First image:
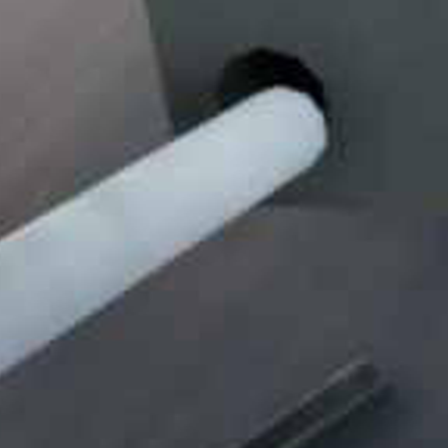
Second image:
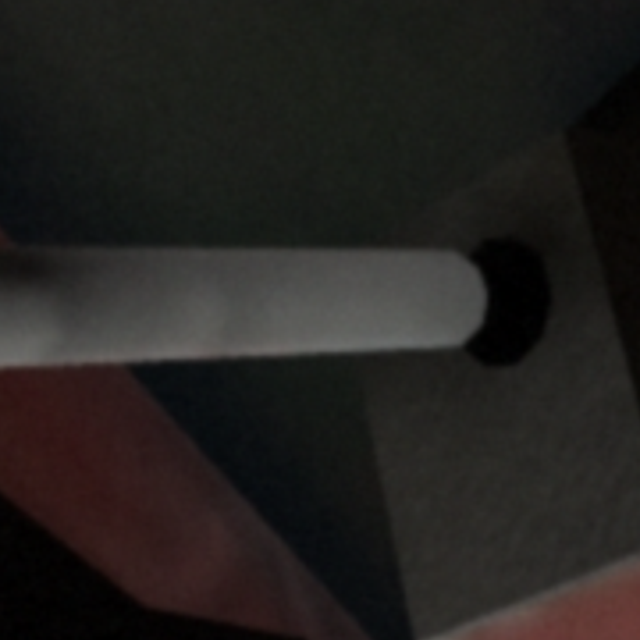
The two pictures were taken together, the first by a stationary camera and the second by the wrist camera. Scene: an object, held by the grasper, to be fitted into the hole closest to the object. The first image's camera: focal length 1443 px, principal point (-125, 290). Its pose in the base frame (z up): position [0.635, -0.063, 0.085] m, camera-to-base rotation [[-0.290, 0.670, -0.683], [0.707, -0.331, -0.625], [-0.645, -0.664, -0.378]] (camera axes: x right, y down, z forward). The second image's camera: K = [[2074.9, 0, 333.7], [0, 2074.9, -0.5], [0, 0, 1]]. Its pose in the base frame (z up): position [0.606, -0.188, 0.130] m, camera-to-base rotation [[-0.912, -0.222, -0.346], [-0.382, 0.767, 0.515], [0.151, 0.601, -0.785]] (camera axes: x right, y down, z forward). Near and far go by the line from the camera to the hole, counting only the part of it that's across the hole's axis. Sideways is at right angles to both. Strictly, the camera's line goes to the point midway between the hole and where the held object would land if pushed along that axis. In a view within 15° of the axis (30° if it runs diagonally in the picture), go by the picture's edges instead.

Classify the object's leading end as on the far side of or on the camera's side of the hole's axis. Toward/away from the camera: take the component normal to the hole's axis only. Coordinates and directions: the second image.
far side
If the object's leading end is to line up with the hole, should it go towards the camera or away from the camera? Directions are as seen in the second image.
towards
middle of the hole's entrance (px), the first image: (270, 103)
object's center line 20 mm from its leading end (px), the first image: (137, 220)
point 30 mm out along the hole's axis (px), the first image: (62, 306)
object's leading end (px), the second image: (453, 298)
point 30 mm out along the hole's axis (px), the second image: (147, 252)
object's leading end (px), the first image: (289, 126)
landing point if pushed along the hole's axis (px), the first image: (300, 114)
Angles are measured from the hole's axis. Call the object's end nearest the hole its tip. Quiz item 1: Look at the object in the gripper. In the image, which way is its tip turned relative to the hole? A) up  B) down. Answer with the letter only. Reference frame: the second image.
A
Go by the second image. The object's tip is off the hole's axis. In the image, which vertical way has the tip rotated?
Up
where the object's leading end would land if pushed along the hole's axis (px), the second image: (474, 301)
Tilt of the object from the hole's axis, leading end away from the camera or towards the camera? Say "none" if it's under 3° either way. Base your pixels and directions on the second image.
away
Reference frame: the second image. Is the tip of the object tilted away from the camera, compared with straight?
Yes
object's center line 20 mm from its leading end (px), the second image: (247, 302)
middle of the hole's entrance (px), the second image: (500, 301)
